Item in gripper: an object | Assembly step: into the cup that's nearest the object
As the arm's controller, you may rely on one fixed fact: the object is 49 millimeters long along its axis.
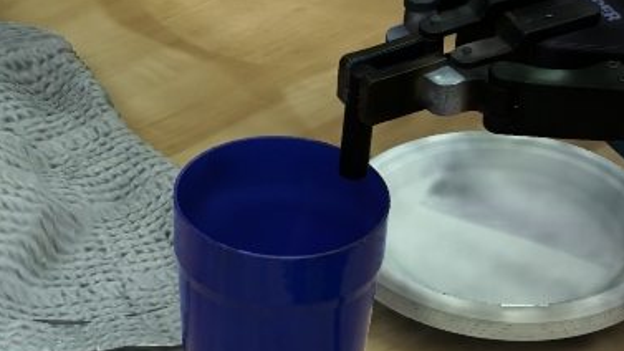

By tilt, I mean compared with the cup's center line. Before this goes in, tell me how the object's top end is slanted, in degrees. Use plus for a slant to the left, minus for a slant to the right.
-1.8°
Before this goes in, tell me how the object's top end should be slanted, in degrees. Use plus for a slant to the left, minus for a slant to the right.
+1.8°
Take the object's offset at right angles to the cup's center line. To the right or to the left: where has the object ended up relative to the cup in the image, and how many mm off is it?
To the right, 28.0 mm
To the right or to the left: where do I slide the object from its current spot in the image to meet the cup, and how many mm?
To the left, 28.0 mm
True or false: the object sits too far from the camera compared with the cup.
True
